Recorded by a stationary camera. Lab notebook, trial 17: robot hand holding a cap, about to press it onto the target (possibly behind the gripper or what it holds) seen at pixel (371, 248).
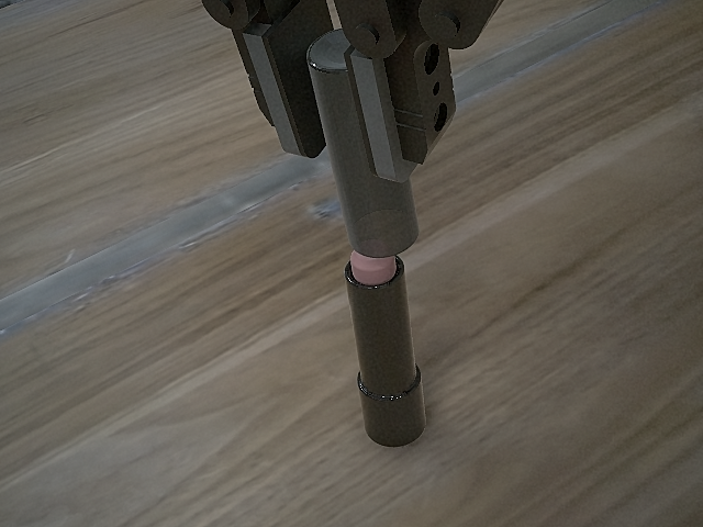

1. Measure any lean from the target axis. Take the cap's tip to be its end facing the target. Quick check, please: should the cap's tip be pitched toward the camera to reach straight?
Yes
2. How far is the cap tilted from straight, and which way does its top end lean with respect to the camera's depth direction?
5 degrees, top end toward the camera
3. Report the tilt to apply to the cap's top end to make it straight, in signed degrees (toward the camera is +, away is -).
-5°
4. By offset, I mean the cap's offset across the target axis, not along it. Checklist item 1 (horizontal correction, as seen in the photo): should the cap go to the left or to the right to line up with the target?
Left
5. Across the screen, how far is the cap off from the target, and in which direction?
3.7 mm to the right
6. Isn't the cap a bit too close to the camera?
No
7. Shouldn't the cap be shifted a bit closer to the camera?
Yes
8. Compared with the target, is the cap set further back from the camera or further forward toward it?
Further back
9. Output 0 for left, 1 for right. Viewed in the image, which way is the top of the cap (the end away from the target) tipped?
0
